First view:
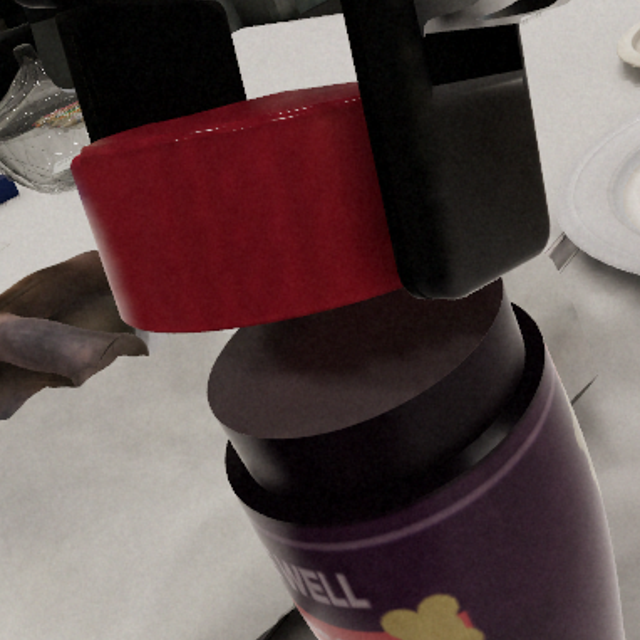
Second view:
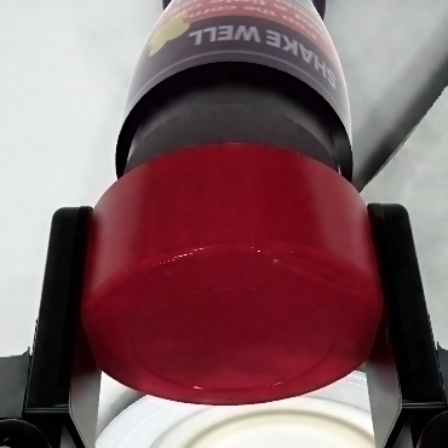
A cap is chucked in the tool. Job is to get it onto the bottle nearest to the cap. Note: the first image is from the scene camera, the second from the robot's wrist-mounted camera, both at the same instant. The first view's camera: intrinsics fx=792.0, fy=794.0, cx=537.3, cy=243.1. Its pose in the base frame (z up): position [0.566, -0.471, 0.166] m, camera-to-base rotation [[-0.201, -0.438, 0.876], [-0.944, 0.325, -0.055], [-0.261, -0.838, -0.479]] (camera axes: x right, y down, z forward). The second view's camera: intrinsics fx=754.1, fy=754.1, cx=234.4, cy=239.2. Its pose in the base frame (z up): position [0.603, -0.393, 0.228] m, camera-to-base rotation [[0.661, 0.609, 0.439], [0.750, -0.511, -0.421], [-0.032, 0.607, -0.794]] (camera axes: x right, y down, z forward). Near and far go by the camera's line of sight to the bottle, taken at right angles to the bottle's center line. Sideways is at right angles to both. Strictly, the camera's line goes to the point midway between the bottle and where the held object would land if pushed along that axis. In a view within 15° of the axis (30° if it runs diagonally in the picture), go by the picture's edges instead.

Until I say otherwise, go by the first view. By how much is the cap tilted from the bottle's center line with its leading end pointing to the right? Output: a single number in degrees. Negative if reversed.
-9.8
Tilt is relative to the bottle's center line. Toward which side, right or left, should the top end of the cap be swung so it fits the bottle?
left
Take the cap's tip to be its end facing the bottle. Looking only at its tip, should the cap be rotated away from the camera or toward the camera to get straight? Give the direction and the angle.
Away from the camera, 12.0°
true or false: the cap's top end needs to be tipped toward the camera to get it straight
true
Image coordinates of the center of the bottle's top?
(356, 325)
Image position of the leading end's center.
(326, 258)
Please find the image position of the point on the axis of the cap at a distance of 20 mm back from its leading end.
(286, 106)
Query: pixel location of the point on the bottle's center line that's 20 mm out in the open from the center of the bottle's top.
(297, 199)
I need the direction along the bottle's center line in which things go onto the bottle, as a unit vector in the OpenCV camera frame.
[0.26, 0.84, 0.48]
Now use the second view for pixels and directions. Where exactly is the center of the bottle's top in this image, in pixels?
(231, 204)
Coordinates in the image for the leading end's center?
(229, 241)
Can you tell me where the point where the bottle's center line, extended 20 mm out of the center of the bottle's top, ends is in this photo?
(227, 272)
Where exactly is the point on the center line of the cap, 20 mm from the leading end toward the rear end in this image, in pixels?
(233, 339)
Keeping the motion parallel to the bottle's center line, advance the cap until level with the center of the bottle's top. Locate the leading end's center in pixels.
(231, 205)
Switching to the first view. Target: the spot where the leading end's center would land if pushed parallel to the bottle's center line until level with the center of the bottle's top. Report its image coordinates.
(357, 324)
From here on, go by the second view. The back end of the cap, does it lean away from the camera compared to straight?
Yes
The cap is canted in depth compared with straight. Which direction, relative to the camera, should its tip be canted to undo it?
Away from the camera
